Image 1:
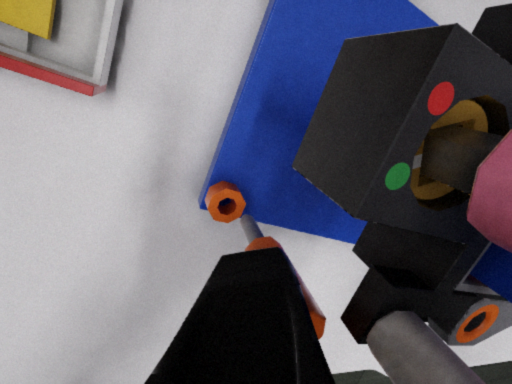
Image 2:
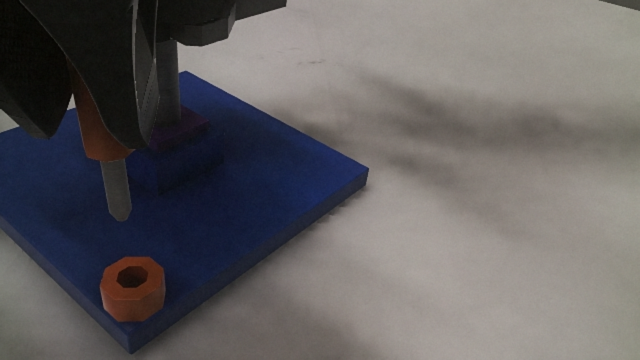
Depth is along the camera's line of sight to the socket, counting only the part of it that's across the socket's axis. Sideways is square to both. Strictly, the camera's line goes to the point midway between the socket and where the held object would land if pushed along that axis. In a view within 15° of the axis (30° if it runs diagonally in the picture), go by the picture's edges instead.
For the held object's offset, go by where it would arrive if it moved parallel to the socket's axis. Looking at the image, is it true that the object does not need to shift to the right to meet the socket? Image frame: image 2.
No
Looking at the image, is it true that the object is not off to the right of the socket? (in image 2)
Yes
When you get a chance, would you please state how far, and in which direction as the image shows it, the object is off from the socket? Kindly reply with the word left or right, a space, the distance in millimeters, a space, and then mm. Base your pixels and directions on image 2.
left 0.7 mm
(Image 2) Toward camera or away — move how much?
6.3 mm toward the camera.
